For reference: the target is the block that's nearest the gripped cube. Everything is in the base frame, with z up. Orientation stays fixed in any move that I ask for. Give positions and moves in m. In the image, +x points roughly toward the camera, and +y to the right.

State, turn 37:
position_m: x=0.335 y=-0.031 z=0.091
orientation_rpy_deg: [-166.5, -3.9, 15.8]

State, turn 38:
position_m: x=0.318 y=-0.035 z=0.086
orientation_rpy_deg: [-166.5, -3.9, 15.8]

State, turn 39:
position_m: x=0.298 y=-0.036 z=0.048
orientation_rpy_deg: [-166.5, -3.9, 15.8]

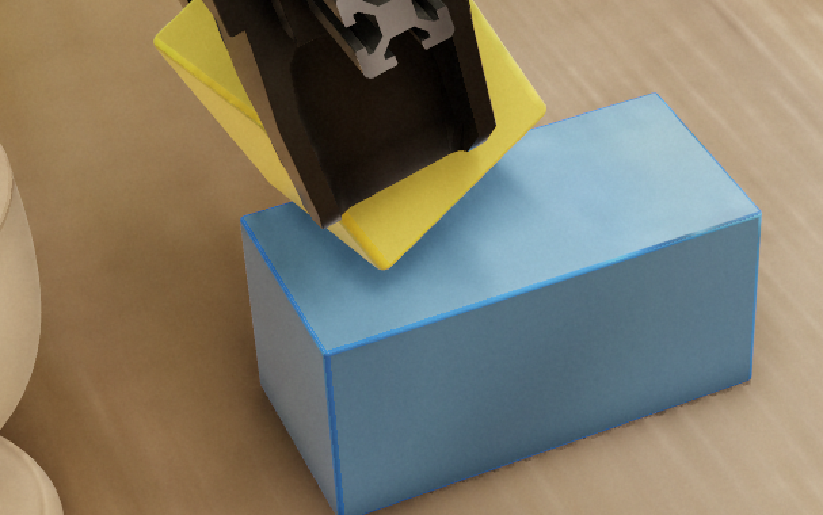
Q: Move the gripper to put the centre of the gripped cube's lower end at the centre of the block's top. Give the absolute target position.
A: x=0.302 y=-0.025 z=0.039
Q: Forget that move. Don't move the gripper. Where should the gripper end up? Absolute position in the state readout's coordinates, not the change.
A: x=0.298 y=-0.036 z=0.048
